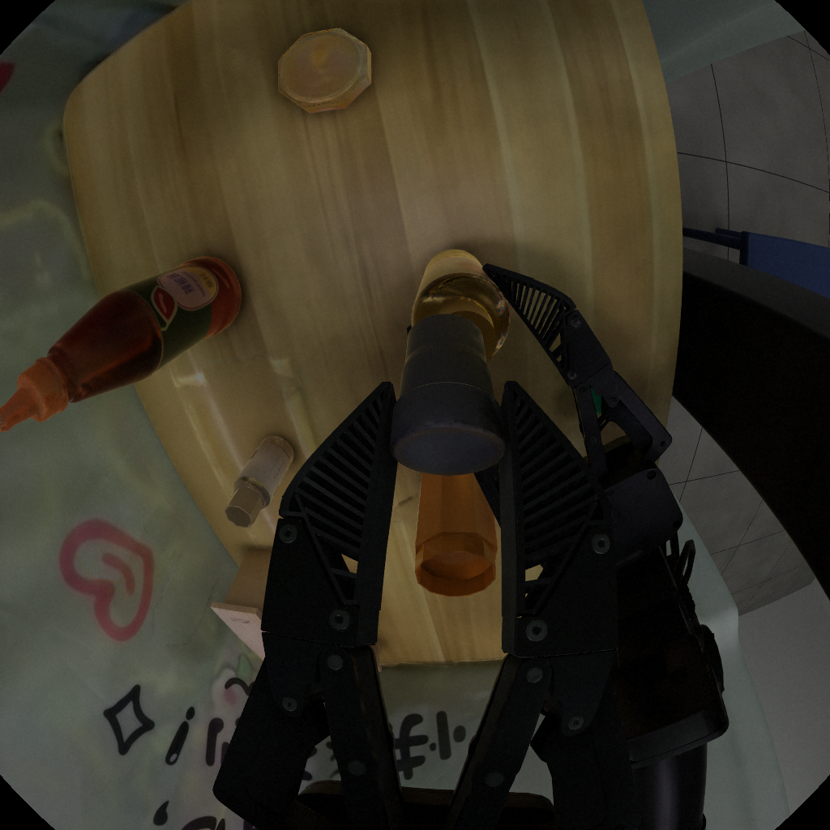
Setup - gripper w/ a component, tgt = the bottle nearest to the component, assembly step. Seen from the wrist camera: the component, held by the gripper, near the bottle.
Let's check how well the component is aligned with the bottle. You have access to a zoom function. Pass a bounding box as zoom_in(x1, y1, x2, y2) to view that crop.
zoom_in(320, 250, 600, 530)
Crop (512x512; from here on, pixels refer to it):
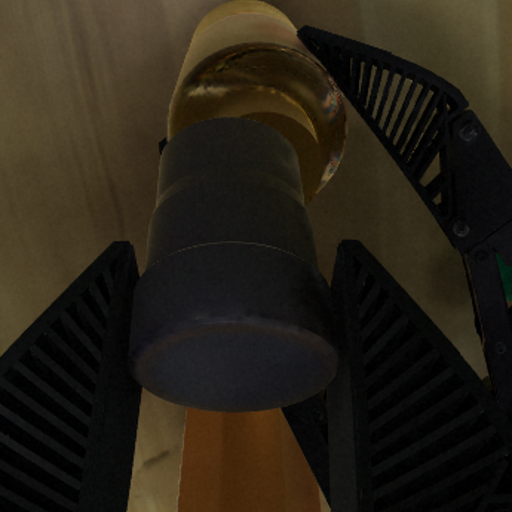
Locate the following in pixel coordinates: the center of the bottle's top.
[263, 168]
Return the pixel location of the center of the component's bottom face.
[229, 166]
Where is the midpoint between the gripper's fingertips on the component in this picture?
[235, 284]
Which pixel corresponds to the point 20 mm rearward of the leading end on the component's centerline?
[230, 249]
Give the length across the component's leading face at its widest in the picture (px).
138 px
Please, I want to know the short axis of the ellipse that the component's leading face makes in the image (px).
94 px
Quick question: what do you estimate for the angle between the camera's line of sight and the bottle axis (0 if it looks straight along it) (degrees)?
20 degrees
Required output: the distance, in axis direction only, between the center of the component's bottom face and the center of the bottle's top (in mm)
10.3 mm
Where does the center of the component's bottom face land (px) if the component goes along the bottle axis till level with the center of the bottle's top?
[229, 149]
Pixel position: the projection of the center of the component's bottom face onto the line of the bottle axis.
[265, 186]
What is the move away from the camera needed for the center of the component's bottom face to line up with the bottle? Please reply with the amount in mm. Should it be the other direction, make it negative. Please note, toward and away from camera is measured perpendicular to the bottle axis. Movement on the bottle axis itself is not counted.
4.6
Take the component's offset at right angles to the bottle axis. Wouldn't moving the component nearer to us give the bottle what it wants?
No
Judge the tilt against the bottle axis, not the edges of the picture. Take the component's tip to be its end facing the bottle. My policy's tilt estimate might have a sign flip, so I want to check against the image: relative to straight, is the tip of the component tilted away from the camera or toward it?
The tip is tilted toward the camera.
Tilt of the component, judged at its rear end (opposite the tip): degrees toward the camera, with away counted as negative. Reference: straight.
-28°
